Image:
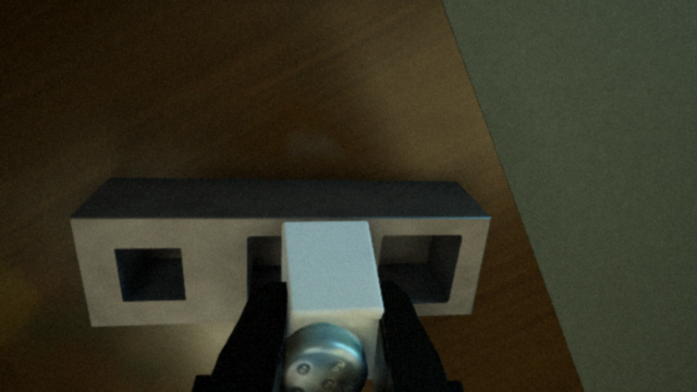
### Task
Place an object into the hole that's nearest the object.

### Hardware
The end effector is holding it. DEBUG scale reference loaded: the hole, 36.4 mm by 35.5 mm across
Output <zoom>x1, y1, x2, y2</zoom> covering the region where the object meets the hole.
<zoom>150, 92, 450, 392</zoom>
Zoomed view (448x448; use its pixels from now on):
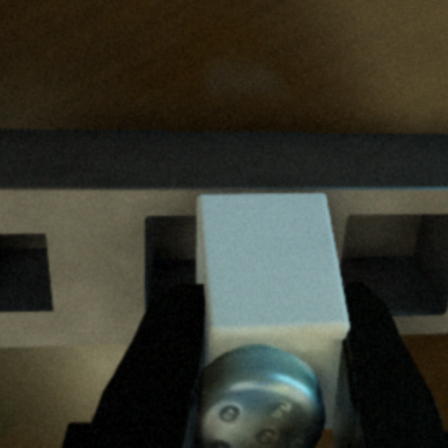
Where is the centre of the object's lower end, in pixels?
(259, 247)
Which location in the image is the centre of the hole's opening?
(208, 270)
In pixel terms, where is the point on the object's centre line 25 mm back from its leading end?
(264, 300)
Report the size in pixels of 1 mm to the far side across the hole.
3.0
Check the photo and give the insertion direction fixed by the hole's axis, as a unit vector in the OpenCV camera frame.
[-0.13, -0.39, 0.91]
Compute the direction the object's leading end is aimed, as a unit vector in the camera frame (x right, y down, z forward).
[-0.10, -0.40, 0.91]
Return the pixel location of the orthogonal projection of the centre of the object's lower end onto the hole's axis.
(208, 272)
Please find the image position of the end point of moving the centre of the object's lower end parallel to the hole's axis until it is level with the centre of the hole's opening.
(259, 245)
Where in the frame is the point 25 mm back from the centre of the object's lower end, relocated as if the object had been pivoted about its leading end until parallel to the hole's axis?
(267, 300)
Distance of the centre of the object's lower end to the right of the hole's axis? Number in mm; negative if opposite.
15
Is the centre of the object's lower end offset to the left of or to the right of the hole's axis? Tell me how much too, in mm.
15 mm right
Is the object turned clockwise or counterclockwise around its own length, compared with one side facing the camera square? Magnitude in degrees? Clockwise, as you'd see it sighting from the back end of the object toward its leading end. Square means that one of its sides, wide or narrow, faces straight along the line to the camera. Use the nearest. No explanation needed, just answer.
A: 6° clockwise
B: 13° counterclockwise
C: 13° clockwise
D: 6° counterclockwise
A
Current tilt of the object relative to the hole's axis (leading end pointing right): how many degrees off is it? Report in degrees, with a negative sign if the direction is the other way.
1
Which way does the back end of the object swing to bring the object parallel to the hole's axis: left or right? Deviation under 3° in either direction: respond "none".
none
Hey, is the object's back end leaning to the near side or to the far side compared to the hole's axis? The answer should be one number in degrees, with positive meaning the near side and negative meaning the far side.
0
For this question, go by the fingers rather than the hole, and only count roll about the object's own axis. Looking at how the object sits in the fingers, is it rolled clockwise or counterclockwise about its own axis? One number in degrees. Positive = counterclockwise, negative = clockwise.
1
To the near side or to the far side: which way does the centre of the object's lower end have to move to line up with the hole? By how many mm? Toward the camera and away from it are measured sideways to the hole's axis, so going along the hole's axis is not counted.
7 mm to the far side
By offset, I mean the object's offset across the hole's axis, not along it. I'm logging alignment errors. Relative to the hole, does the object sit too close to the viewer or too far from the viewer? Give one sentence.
It sits too close to the viewer.
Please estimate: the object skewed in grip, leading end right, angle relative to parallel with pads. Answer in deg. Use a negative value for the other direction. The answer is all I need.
-3
